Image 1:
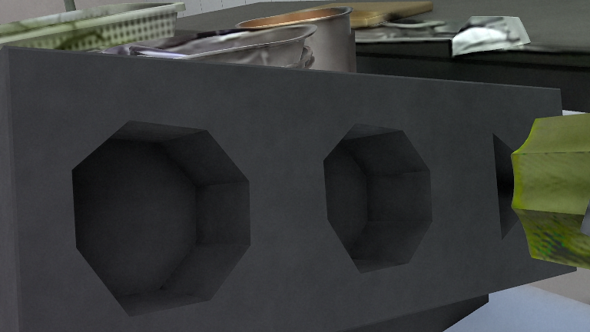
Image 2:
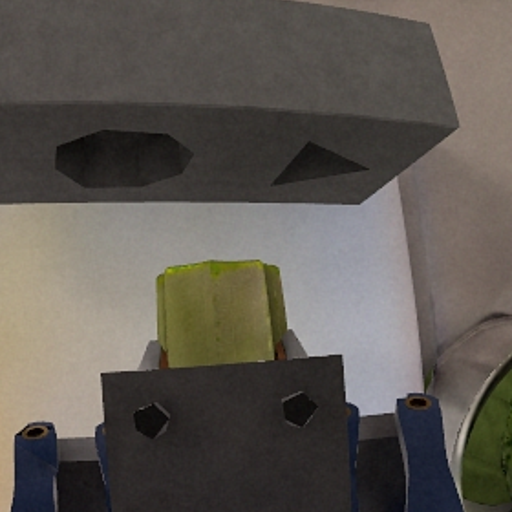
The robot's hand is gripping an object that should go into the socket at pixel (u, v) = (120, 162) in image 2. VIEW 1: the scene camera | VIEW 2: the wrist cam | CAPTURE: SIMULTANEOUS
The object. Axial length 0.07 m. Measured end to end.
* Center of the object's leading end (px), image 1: (545, 187)
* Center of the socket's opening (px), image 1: (380, 196)
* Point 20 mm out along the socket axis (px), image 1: (433, 194)
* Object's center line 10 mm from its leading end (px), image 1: (581, 188)
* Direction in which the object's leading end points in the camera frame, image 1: [-0.60, -0.01, 0.80]
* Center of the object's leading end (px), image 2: (214, 270)
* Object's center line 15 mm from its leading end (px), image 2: (218, 318)
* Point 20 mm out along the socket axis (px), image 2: (123, 221)
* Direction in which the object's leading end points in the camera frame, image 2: [-0.07, -0.99, 0.13]
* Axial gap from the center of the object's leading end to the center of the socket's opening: 36.0 mm
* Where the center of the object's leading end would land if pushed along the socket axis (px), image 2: (203, 163)
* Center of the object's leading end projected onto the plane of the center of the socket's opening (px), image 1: (442, 192)

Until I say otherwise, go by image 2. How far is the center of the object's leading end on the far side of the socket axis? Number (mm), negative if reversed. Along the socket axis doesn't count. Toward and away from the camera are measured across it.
6.2

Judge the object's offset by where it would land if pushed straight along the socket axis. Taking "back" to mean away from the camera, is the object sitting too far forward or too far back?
too far back

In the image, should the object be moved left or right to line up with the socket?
Left

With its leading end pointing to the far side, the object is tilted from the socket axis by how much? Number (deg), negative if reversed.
-5
